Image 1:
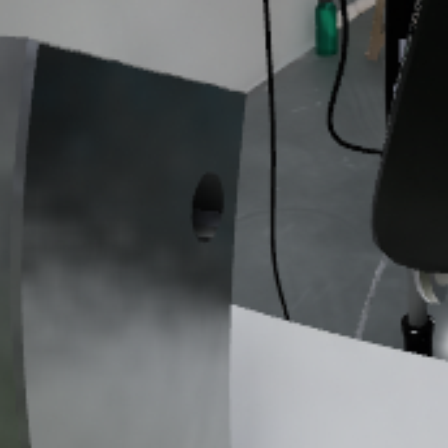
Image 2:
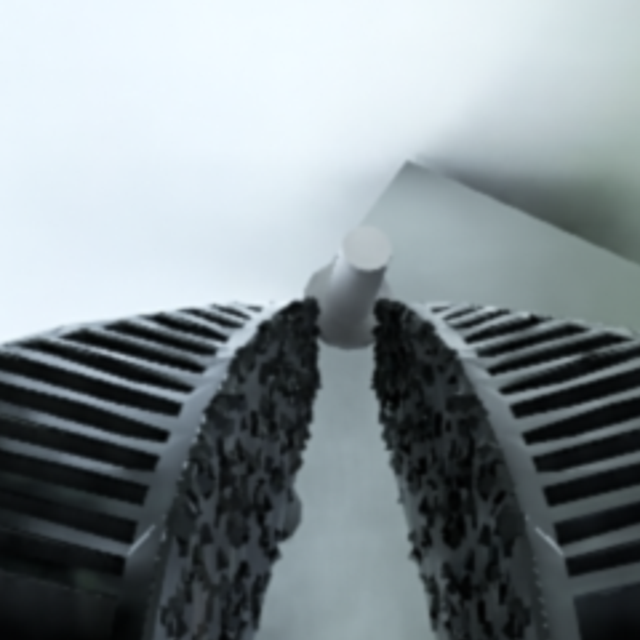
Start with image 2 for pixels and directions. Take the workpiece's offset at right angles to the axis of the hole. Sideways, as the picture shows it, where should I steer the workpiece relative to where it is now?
Further left

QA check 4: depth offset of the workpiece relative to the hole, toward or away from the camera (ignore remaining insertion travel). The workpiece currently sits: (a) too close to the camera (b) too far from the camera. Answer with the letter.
b

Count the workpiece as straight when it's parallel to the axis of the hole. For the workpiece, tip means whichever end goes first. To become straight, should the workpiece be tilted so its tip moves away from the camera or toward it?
It should be tilted so its tip moves toward the camera.
